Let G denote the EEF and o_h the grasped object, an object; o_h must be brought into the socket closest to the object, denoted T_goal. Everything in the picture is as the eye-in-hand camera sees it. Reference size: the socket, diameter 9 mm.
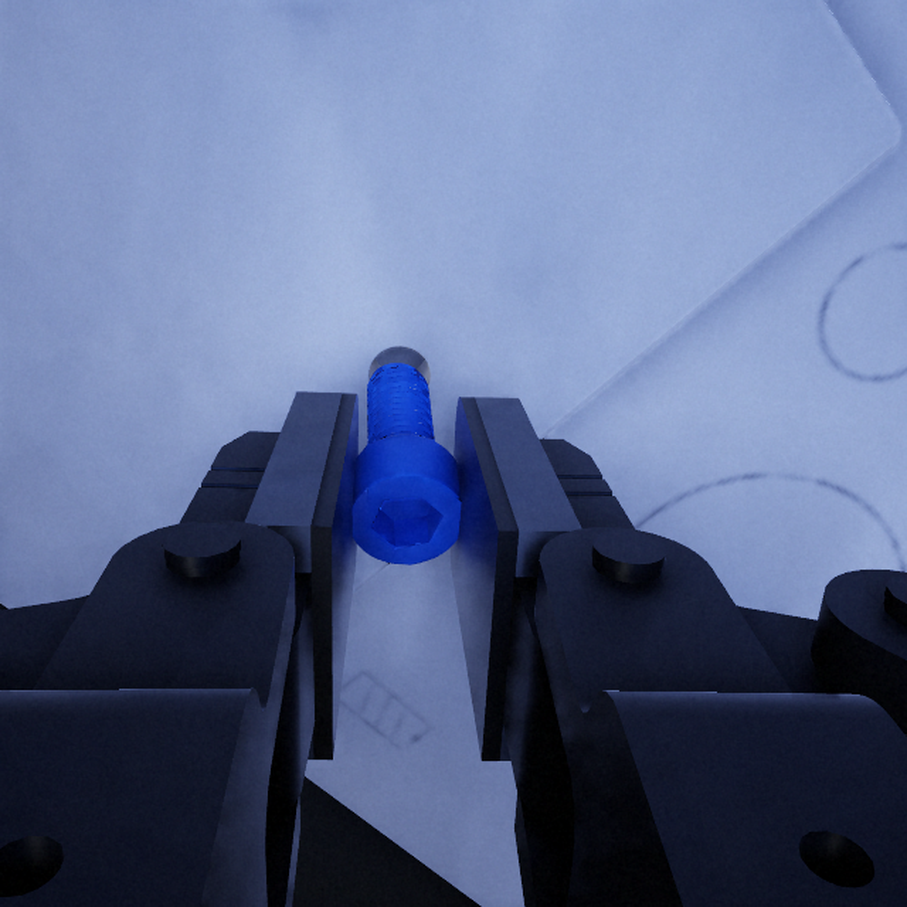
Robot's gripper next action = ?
Swing the object's tail end 3° to the left and 11° nearer to the camera, pivoting on its leading end. Move the object 2.1 mm further from the camera. Then guide it straight in.
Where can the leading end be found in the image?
[398, 388]
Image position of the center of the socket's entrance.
[399, 376]
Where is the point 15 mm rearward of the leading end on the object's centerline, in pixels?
[402, 452]
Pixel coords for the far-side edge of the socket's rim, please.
[399, 404]
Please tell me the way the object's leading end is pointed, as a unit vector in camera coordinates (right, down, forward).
[-0.09, -0.58, 0.81]
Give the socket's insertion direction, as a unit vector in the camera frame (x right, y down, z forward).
[-0.05, -0.41, 0.91]
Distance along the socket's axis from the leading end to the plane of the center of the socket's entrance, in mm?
11.1 mm
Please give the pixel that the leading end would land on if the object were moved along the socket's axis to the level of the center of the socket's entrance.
[398, 362]
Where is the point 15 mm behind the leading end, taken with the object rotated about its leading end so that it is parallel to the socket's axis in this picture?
[397, 432]
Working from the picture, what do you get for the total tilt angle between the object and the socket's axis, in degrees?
11°
